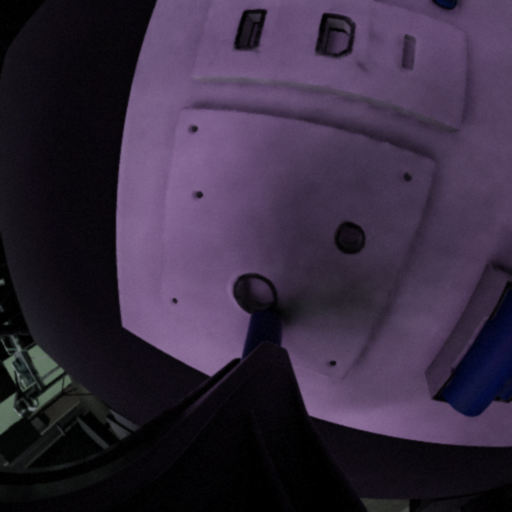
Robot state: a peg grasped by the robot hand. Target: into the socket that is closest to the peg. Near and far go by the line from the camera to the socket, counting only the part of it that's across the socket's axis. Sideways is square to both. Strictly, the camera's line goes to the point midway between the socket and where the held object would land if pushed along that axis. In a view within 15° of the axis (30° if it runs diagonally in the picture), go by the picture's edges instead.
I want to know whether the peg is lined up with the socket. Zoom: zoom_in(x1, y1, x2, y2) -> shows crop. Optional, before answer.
zoom_in(200, 280, 330, 410)
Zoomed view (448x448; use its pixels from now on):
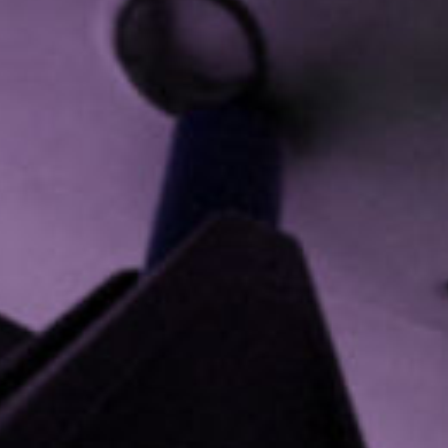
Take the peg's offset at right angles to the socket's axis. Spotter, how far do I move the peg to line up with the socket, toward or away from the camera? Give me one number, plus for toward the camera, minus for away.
+6.7 mm
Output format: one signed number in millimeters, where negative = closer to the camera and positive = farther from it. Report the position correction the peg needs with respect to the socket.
-6.7
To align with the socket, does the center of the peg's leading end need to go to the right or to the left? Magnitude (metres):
0.0111 m left
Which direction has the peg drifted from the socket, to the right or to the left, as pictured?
It has drifted to the right.
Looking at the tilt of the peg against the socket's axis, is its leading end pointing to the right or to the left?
Left
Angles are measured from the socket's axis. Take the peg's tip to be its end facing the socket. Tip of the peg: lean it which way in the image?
Right
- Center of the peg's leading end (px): (229, 141)
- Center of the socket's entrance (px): (190, 52)
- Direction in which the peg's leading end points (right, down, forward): [0.13, -0.50, 0.86]
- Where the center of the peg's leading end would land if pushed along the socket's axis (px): (235, 131)
